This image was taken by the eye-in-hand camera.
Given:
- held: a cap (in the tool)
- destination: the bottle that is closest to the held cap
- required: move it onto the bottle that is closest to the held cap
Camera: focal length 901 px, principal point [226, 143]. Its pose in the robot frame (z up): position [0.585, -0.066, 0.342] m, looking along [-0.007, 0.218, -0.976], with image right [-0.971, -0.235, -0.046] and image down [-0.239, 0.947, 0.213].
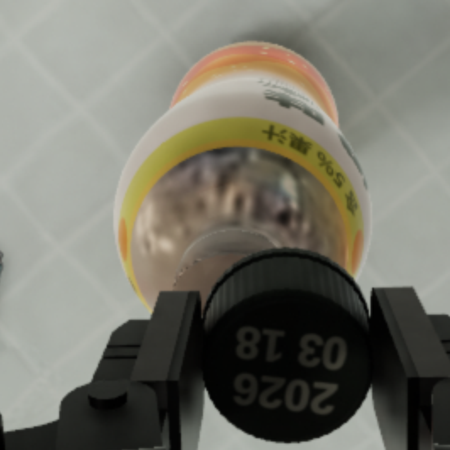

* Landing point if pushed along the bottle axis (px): [284, 301]
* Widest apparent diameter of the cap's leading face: 168 px
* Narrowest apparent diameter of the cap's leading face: 151 px
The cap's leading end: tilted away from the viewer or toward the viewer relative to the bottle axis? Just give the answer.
Toward
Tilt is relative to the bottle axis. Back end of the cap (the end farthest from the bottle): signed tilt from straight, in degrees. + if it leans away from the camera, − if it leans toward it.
4°
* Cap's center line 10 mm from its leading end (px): [286, 351]
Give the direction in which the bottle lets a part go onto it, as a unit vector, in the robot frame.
[0.00, 0.00, -1.00]
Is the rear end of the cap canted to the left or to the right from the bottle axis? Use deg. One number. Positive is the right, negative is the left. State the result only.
0
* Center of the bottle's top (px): [231, 314]
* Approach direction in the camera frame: [0.05, -0.21, 0.98]
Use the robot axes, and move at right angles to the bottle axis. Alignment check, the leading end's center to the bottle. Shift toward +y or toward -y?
+y
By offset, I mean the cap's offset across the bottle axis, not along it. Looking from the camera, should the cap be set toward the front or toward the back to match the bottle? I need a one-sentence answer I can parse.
It should be set toward the back.
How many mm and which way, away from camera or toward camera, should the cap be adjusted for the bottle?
3.3 mm away from the camera.
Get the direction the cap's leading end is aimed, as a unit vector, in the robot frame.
[0.02, -0.06, -1.00]
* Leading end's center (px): [285, 324]
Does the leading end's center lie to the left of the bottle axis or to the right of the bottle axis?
Right
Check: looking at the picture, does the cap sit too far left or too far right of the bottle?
Too far right
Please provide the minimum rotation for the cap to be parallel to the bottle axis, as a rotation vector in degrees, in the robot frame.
[3, 1, 0]
